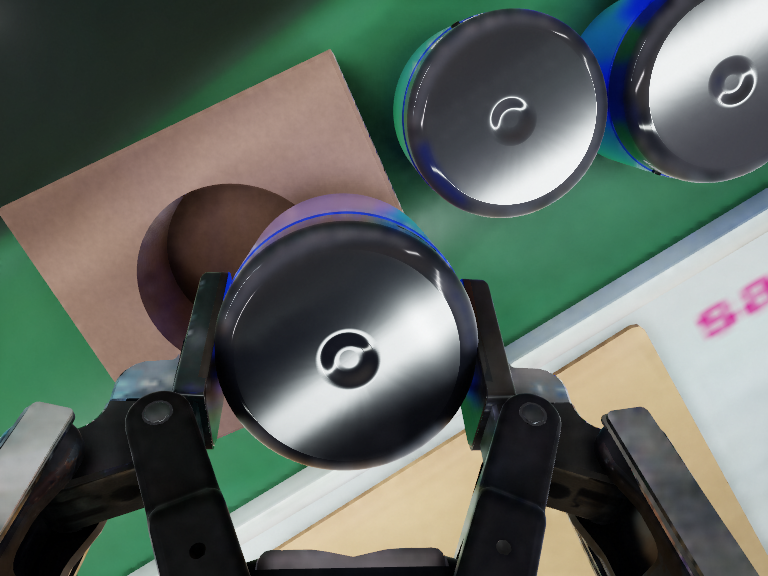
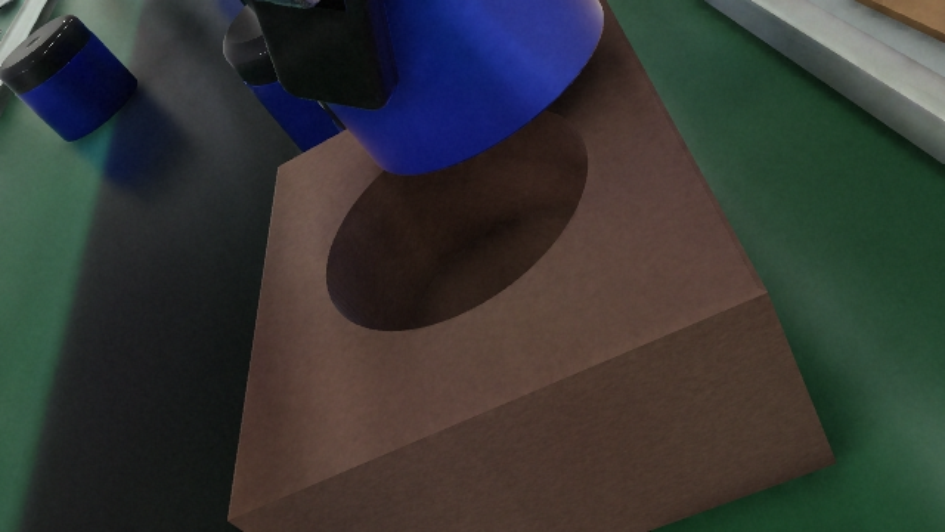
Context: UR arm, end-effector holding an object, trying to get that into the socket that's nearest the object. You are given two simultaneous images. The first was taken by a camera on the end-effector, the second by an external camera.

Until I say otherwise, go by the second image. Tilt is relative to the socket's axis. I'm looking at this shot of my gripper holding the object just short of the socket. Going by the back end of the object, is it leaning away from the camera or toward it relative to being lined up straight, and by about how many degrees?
Away from the camera, 4°

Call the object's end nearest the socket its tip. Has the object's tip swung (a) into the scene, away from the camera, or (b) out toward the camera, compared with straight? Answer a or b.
b

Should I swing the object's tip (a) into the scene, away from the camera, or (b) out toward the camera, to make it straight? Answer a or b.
a

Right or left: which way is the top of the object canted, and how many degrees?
Left, 2 degrees

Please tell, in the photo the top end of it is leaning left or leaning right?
left

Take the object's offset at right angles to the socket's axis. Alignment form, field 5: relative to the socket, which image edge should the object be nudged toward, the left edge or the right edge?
Left edge

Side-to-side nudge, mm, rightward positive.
-20.7 mm

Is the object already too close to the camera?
No

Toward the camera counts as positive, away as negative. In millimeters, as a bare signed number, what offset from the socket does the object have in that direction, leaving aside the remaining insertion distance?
-25.0
